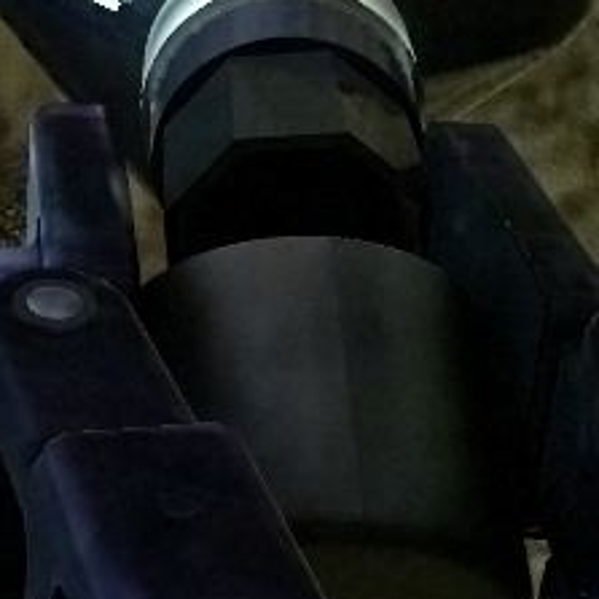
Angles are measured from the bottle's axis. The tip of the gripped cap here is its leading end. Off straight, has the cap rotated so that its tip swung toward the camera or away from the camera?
Toward the camera
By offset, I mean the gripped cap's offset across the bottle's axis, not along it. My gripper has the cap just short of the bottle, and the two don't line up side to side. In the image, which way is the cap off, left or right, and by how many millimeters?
Left, 1.7 mm
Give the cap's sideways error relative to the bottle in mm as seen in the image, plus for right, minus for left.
-1.7 mm
